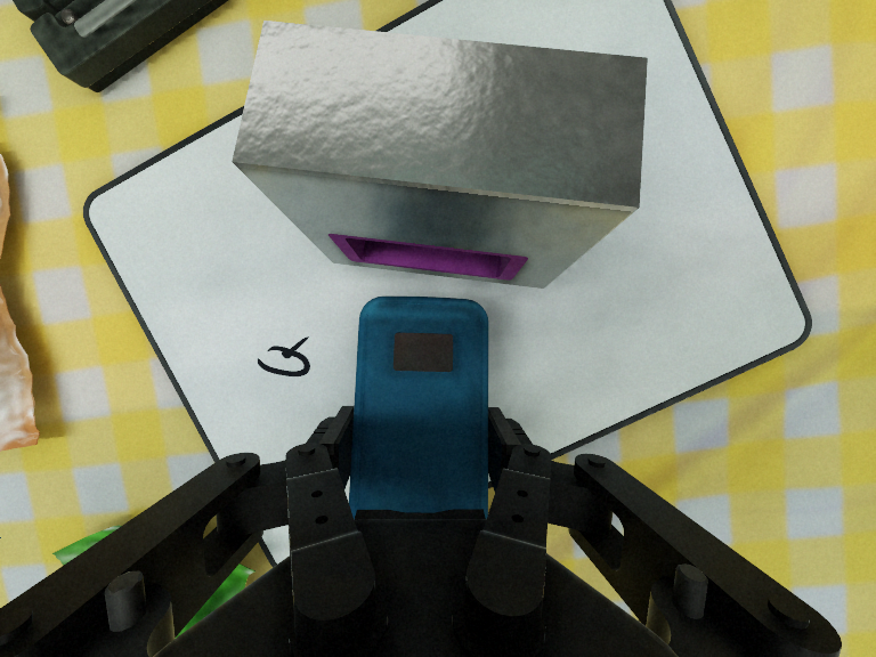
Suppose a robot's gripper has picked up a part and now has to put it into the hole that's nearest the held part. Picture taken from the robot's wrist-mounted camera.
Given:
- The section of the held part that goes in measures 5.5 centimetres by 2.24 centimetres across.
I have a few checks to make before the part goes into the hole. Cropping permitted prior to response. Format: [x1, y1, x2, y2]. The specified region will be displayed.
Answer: [200, 100, 660, 560]
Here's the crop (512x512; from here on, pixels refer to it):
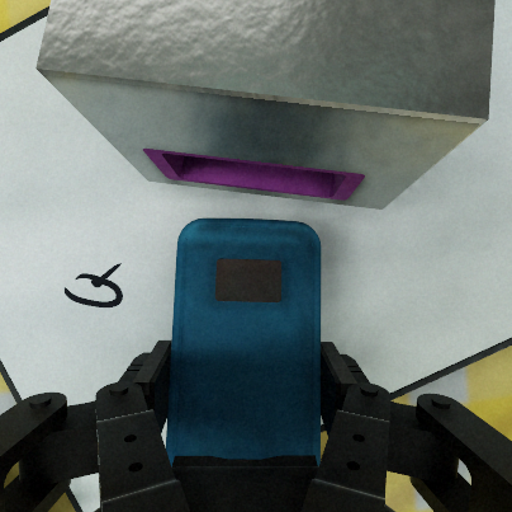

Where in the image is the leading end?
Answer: [250, 223]

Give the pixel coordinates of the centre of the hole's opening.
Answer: [254, 177]

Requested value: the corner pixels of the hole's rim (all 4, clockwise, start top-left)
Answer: [160, 152], [346, 174], [333, 197], [179, 178]

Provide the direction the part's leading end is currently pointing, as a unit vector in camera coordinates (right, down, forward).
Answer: [0.02, -0.99, 0.14]

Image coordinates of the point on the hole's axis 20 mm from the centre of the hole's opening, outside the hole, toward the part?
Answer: [246, 236]

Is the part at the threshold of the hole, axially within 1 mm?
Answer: no

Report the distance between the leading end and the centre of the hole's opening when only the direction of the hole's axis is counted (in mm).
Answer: 8.8 mm

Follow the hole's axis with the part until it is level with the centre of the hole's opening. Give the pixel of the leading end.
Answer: [253, 203]

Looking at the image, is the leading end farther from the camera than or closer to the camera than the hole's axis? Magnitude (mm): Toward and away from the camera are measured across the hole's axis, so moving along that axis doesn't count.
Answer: farther, 32.9 mm

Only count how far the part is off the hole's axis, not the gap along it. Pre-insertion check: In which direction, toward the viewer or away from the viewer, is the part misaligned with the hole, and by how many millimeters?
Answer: Away from the viewer, 32.9 mm

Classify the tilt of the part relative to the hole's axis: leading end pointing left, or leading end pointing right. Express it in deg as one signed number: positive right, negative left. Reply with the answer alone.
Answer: -6

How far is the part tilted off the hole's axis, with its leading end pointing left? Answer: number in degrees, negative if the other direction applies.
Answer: 6

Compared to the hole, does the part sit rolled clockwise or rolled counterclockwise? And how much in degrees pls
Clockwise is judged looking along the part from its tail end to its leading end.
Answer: clockwise, 4°

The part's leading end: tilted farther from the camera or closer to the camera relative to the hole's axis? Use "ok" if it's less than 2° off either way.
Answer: ok

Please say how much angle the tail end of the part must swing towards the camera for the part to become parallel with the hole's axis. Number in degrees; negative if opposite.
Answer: -1

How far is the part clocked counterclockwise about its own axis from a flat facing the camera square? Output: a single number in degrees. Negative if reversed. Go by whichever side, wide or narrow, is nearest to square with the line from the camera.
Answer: 0

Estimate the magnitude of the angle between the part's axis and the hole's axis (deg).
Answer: 6°
